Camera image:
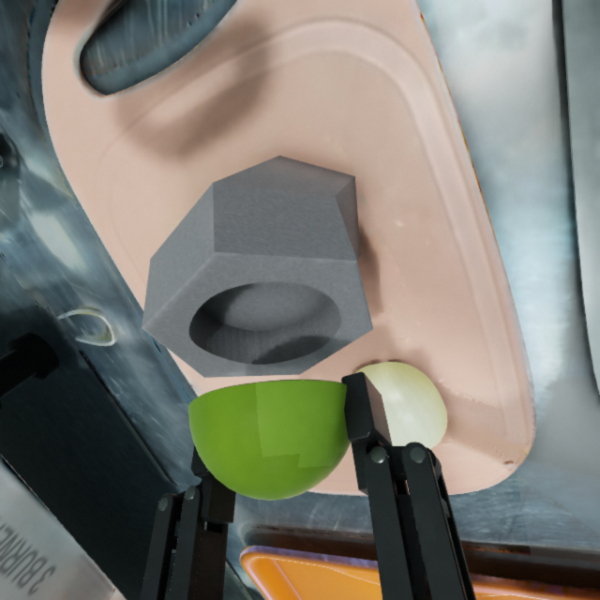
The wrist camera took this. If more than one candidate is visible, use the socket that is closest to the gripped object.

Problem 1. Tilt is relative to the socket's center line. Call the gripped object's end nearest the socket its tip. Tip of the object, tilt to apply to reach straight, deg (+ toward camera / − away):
-10.9°

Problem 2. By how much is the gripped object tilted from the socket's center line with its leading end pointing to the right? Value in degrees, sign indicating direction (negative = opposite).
3.2

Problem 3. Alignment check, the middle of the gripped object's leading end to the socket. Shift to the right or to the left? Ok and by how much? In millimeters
0.3 mm right

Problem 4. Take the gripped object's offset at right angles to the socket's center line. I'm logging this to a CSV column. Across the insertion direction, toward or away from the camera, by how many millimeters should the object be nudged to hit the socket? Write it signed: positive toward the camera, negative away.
2.2

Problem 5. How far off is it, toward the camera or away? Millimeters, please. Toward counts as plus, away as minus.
-2.2 mm

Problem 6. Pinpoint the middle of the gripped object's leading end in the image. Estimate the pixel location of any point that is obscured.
[275, 400]

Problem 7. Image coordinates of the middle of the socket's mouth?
[268, 329]

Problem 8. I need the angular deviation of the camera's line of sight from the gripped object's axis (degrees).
78.5

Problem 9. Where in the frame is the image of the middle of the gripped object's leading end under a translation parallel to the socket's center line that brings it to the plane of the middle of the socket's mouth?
[267, 333]

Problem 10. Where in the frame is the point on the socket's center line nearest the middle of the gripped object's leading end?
[276, 397]
